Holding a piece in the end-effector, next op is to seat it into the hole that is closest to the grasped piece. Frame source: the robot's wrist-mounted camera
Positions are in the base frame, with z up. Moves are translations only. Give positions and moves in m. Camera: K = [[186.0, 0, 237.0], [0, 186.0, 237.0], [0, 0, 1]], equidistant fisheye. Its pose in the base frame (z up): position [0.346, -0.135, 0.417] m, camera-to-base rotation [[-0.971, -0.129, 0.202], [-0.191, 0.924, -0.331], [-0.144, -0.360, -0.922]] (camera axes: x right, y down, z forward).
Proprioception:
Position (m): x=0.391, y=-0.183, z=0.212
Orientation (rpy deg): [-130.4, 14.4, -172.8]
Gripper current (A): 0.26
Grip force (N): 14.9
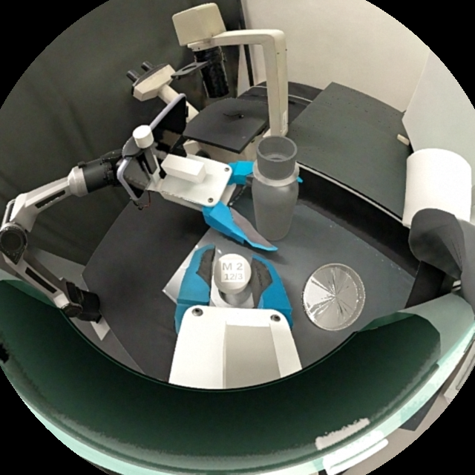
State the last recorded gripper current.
0.26 A
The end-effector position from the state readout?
x=0.391, y=-0.183, z=0.212
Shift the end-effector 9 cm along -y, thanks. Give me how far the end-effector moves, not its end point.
x=0.000, y=-0.090, z=0.000
